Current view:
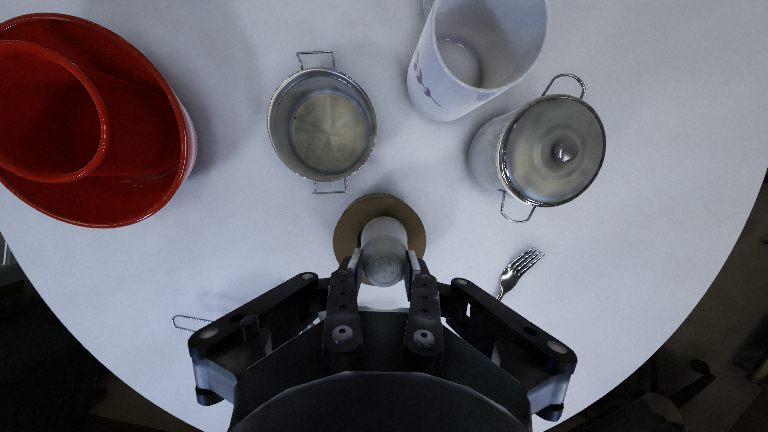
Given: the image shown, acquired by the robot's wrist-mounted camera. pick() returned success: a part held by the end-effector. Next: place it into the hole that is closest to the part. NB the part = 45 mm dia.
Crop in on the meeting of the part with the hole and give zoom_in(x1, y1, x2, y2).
zoom_in(320, 180, 440, 300)
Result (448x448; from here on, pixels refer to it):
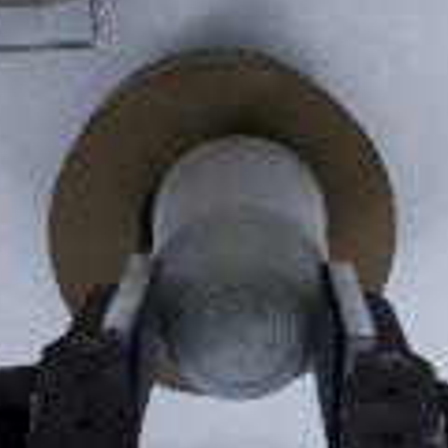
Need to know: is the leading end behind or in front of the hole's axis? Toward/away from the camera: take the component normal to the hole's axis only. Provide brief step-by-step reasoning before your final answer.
Leading end at x=239, y=218, hole at x=224, y=237
Gap along the axis ≈ 9.5 mm
Pushed straight in, it lands at x=237, y=207
Its miss has a component of 26.7 px toward the viewer
Scale that way ≈ 3.47 px/mm
Offset = 26.7 / 3.47 = 7.7 mm
So: in front
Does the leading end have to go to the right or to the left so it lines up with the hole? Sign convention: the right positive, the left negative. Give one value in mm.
-4.7
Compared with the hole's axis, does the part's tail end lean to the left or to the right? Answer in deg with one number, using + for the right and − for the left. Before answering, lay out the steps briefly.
Leading end at x=239, y=218
50 mm back along its center line: x=240, y=294
If it were straight, that would be at x=253, y=291
The difference has a component of 14.1 px to the left
At about 4.86 px/mm, that's 14.1 / 4.86 = 2.9 mm
Its tail end leans asin(2.9 / 50) = 3° that way, so its leading end points to the right
So: -3
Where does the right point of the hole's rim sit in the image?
x=311, y=222
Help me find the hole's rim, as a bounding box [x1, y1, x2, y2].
[136, 151, 311, 318]
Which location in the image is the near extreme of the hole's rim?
x=210, y=152
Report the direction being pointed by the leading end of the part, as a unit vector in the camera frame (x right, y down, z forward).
[0.00, -0.22, 0.98]
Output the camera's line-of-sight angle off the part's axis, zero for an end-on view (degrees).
18
